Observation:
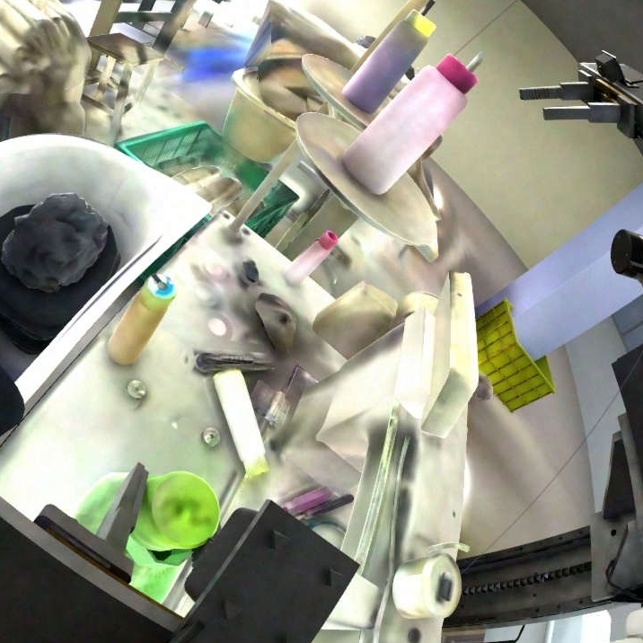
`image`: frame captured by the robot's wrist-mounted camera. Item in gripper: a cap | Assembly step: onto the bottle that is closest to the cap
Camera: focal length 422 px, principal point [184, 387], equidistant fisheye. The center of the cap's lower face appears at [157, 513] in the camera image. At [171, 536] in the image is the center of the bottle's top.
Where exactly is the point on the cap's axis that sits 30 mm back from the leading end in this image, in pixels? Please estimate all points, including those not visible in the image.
[182, 504]

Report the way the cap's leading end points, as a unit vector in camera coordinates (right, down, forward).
[-0.40, 0.39, 0.83]

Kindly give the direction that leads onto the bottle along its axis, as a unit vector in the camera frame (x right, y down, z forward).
[-0.41, 0.41, 0.81]

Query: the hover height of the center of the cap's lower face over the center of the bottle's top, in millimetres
3 mm

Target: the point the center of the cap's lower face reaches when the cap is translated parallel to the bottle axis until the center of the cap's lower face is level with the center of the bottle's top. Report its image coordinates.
[155, 514]

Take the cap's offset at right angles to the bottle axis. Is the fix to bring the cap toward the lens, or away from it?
Away from the lens, 4 mm.

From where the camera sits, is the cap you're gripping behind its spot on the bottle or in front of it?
In front

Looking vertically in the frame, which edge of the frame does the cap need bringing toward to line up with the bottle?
The bottom edge

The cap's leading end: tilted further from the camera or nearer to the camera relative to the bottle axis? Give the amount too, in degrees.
further, 0.8°
